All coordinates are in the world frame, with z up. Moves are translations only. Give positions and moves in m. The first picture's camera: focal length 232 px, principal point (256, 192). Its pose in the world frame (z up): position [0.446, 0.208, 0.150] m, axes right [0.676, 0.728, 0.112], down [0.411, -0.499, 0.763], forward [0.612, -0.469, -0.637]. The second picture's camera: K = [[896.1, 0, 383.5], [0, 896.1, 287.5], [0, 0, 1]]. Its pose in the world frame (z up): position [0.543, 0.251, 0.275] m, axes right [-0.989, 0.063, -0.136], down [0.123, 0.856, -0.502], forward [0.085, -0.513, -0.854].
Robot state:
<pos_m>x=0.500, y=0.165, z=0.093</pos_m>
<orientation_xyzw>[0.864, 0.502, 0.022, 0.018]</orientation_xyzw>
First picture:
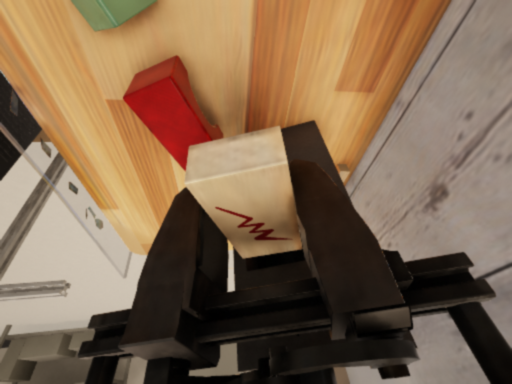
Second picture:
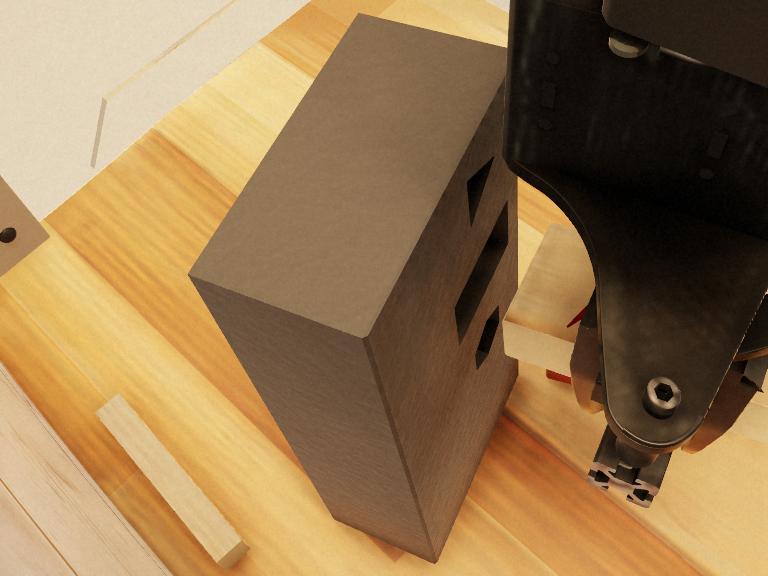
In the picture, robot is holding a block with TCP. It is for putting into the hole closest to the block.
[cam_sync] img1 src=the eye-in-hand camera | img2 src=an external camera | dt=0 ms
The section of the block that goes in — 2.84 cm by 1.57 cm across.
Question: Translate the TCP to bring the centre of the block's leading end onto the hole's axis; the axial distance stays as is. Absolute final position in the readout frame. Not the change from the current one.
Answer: x=0.500, y=0.165, z=0.093
